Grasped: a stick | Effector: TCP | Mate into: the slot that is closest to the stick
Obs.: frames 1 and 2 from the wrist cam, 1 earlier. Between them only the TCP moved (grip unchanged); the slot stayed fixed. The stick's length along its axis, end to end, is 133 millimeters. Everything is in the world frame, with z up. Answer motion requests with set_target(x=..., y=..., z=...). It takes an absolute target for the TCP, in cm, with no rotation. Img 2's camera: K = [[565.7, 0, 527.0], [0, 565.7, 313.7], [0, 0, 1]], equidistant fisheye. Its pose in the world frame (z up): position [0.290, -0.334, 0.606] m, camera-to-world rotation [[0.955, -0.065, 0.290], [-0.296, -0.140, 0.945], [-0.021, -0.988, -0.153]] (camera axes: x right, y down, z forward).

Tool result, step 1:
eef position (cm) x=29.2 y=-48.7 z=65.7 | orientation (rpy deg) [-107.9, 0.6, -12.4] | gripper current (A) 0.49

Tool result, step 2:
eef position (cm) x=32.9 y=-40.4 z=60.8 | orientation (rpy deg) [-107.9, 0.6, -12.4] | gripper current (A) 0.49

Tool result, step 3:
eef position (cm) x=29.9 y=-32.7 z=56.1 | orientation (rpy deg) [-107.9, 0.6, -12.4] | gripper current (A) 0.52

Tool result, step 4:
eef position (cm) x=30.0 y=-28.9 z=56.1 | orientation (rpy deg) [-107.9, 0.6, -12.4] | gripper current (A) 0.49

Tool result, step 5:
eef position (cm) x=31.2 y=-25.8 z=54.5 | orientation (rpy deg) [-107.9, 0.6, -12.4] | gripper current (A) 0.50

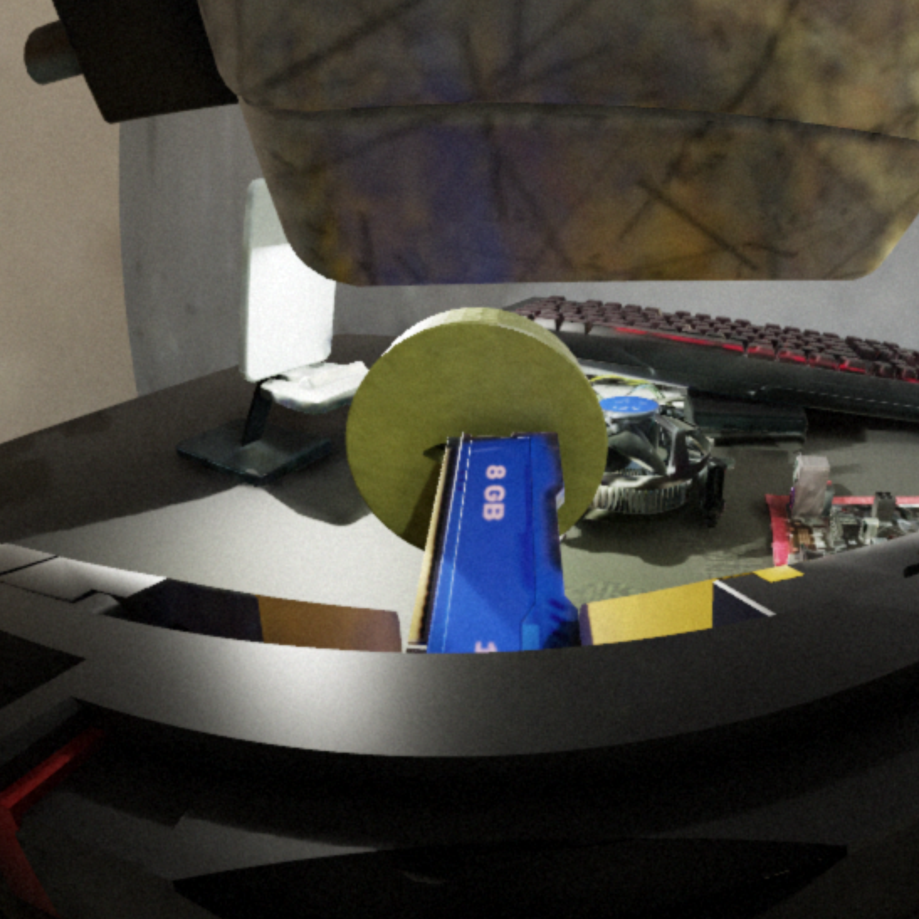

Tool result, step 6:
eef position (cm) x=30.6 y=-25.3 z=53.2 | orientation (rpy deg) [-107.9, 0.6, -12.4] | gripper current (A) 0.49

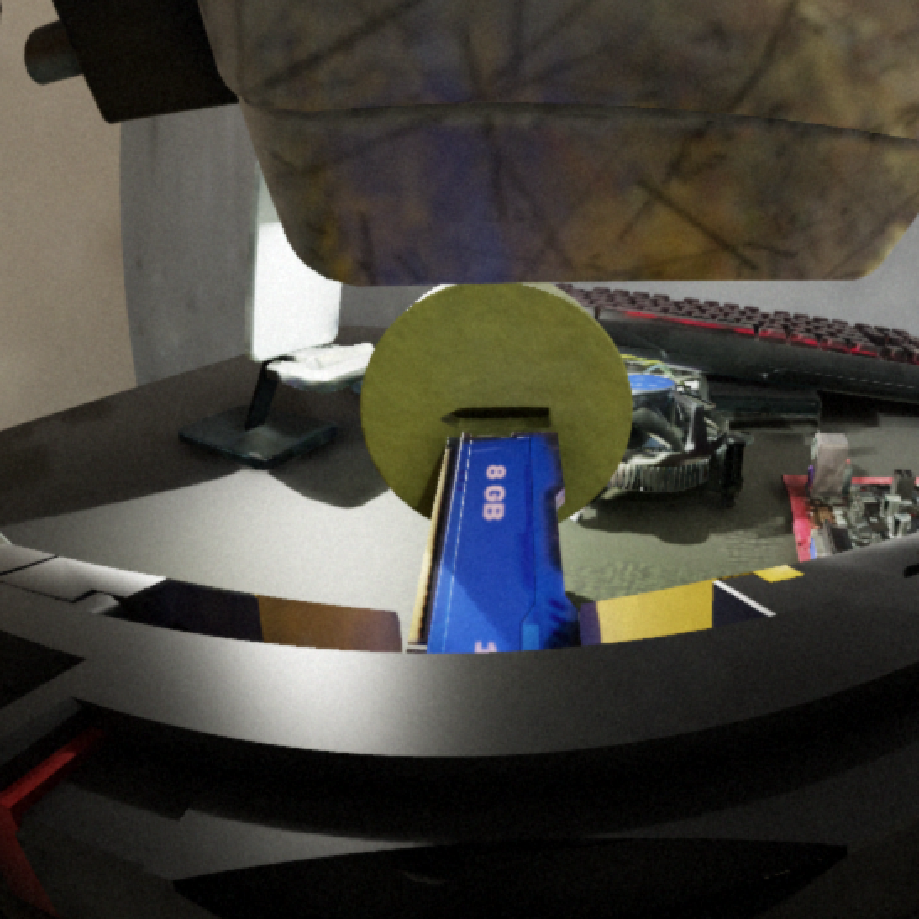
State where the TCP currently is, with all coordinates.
x=30.6 y=-25.3 z=53.2

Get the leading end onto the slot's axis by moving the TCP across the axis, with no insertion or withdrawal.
set_target(x=30.4, y=-25.3, z=53.8)

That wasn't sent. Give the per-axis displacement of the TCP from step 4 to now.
x=0.6 y=3.6 z=-2.9
